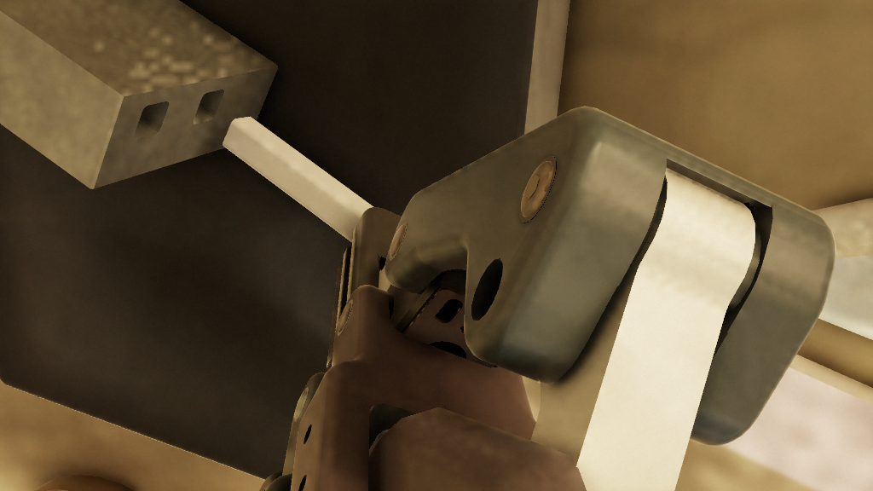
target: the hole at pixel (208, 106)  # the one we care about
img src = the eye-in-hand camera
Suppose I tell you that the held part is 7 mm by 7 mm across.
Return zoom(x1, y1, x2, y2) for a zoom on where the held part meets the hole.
zoom(180, 70, 370, 260)
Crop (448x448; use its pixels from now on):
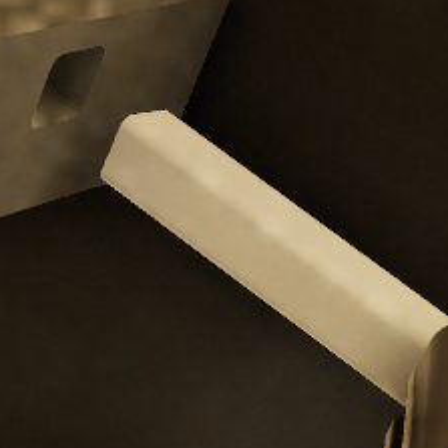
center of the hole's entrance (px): (68, 86)
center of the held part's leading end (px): (135, 144)
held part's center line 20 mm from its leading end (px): (297, 265)
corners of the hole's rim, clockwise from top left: (55, 55), (107, 44), (79, 116), (27, 130)
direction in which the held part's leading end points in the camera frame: [-0.78, -0.57, 0.24]
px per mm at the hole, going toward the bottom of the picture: 11.2
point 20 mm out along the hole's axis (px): (243, 206)
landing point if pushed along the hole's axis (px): (89, 113)
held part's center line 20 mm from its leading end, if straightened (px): (307, 262)

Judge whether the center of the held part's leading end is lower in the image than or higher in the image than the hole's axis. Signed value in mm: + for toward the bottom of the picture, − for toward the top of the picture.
1

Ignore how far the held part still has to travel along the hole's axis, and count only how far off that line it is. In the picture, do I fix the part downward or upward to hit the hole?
Fix it upward in the picture.

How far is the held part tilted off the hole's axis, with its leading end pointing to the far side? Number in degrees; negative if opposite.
4.2

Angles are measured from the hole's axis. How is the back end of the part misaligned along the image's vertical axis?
Tilted down

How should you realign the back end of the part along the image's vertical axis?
Tilt it up

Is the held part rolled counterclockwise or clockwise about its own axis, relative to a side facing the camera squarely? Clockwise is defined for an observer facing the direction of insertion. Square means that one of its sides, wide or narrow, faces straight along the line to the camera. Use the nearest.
counterclockwise

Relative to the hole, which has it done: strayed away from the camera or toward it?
away
